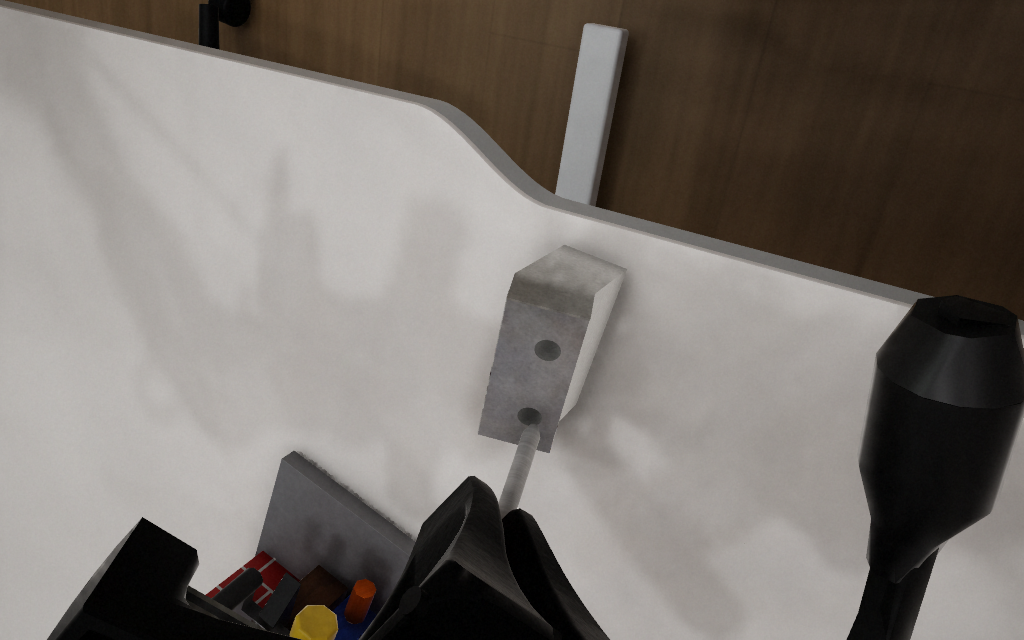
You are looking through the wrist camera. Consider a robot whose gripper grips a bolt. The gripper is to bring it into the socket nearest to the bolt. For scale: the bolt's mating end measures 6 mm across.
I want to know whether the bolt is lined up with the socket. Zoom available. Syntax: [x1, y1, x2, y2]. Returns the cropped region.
[480, 380, 620, 520]
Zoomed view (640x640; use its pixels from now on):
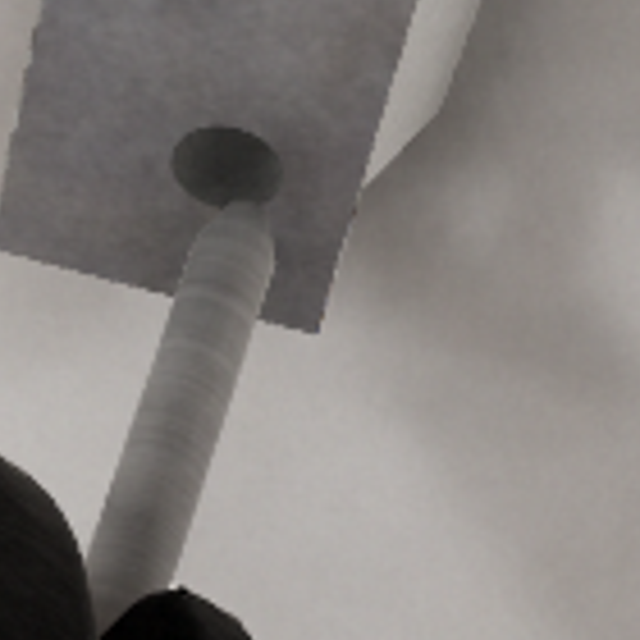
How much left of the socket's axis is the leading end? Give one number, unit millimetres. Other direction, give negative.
-2.2
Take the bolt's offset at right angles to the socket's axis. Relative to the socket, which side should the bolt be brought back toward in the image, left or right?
Left
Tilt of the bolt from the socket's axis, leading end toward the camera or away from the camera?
Toward
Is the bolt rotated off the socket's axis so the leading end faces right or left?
Right
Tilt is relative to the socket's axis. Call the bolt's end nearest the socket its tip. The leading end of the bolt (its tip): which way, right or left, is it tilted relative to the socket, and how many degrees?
Right, 4.1°
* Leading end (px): [248, 210]
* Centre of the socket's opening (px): [227, 168]
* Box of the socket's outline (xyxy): [170, 126, 283, 210]
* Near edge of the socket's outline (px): [236, 127]
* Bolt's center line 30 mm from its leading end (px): [134, 554]
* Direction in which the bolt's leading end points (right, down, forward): [0.27, -0.66, 0.70]
